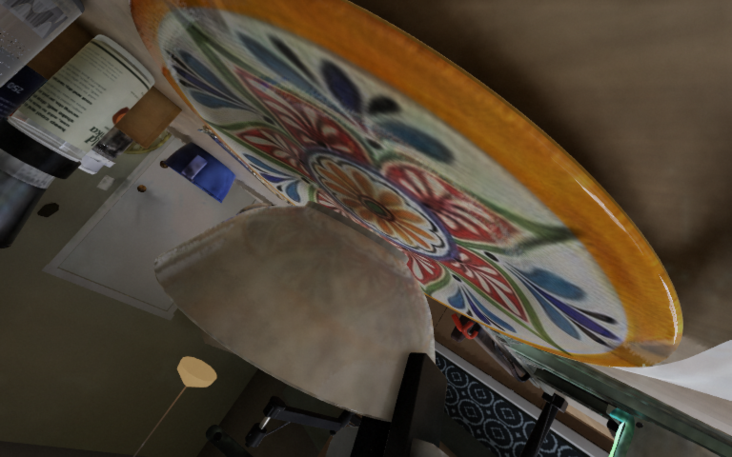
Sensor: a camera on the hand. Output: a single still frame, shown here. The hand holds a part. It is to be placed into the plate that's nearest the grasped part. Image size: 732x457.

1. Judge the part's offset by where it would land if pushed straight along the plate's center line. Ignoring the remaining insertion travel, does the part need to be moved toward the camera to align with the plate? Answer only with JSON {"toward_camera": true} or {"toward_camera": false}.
{"toward_camera": false}
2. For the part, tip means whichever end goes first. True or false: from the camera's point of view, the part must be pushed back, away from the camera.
True
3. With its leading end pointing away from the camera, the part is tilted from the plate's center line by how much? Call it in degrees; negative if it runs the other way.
-4
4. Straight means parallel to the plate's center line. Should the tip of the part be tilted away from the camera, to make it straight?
Yes
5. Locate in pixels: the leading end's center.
(357, 231)
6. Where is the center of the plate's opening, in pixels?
(365, 223)
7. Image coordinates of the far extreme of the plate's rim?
(351, 243)
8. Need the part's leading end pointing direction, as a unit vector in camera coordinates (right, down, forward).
[0.50, -0.86, 0.12]
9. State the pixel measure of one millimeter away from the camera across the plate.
0.4
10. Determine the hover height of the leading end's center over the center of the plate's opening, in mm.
9.3 mm
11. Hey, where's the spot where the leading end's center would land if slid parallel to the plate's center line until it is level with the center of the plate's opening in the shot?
(367, 216)
